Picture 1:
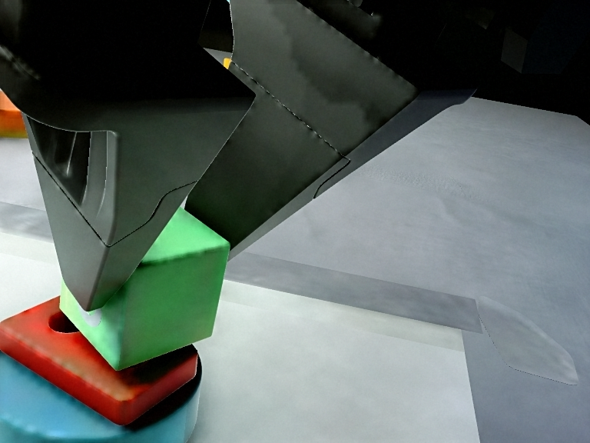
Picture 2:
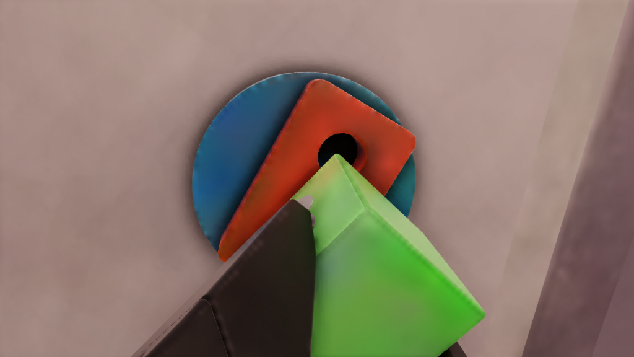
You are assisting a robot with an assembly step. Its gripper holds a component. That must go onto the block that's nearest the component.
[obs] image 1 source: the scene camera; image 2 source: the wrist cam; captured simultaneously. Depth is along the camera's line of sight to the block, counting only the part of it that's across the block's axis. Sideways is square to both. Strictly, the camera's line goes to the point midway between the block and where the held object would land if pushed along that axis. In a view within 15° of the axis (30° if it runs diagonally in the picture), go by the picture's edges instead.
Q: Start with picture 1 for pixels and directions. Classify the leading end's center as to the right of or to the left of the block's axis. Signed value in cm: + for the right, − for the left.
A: 0.9
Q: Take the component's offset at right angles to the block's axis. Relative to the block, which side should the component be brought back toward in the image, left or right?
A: Left
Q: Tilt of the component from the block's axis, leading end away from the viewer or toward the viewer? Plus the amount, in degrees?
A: Away, 4 degrees
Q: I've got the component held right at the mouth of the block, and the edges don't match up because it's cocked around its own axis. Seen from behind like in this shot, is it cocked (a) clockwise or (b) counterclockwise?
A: a
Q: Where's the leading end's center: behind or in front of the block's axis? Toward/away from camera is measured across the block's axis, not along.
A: Behind
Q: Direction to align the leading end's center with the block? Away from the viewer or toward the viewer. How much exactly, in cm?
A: Toward, 0.1 cm
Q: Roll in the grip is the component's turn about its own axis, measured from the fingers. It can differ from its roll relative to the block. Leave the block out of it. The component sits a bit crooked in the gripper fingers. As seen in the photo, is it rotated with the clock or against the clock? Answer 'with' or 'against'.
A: with
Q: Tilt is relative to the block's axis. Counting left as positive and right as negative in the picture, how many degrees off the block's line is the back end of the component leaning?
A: -3°
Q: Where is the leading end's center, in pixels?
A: (136, 323)
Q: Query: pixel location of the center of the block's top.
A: (98, 336)
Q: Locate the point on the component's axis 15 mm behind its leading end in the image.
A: (143, 271)
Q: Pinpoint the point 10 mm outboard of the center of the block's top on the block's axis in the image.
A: (100, 300)
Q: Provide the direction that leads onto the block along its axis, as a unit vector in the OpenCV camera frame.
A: [-0.15, 0.92, 0.37]
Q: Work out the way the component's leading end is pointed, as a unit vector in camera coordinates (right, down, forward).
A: [-0.22, 0.88, 0.41]
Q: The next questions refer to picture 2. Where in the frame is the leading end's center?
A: (335, 239)
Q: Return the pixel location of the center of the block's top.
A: (317, 198)
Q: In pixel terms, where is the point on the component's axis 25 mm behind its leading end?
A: (360, 317)
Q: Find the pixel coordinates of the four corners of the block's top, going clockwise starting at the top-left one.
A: (316, 73), (422, 138), (317, 305), (212, 259)
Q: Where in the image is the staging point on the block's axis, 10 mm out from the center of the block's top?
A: (325, 215)
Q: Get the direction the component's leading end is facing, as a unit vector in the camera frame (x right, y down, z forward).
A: [-0.10, -0.32, 0.94]
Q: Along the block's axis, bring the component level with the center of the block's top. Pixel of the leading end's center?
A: (333, 233)
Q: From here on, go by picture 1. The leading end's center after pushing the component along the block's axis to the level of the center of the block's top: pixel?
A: (135, 333)
